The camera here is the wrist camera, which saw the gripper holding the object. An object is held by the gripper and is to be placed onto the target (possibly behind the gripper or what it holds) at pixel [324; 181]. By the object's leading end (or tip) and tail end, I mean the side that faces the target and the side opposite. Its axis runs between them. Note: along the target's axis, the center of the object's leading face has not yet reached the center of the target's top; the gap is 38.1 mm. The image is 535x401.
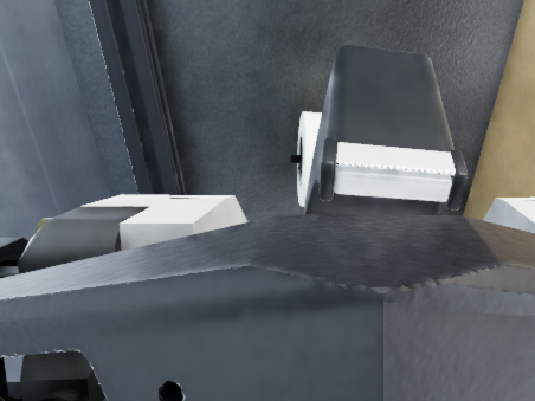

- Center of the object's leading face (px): (362, 219)
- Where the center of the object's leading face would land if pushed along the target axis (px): (348, 179)

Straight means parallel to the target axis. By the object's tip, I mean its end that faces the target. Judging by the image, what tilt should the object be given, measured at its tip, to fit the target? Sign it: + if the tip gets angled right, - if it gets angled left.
-12°

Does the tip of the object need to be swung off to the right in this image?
No.

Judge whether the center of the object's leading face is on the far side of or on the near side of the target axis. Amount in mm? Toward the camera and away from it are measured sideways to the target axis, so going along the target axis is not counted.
3 mm to the far side

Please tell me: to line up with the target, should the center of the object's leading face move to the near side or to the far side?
Near side

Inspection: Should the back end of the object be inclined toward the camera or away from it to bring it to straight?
The back end should be inclined 8° toward the camera.
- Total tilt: 15°
